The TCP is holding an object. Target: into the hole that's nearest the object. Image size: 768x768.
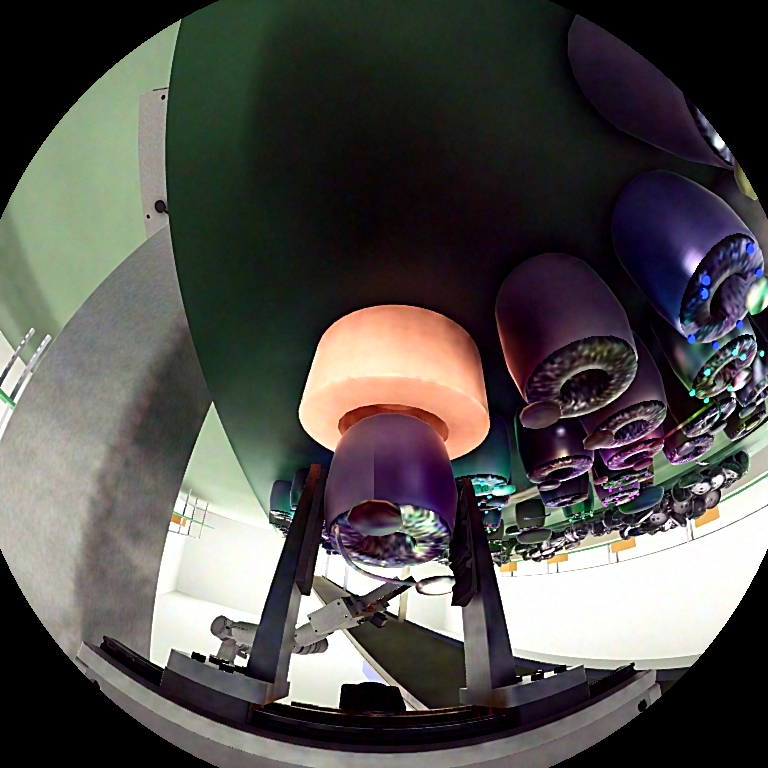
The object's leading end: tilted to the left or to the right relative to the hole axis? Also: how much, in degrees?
2 deg left
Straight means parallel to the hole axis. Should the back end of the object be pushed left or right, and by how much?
Left, 2°
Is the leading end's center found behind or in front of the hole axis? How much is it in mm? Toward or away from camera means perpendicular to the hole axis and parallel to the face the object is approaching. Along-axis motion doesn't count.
0.6 mm behind
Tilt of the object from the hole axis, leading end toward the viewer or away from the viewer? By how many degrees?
24 deg away
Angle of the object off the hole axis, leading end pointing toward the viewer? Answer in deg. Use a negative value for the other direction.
-24
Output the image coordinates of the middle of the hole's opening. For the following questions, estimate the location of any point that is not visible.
[393, 433]
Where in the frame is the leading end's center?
[391, 454]
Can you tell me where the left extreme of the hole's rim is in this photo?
[337, 429]
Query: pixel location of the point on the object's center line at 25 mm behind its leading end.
[390, 497]
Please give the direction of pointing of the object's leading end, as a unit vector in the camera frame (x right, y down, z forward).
[0.03, -0.49, 0.87]
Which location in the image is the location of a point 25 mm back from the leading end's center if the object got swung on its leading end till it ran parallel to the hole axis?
[387, 507]
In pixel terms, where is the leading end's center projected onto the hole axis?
[391, 454]
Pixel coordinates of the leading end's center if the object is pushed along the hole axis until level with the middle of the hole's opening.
[393, 434]
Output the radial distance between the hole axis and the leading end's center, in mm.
0.6
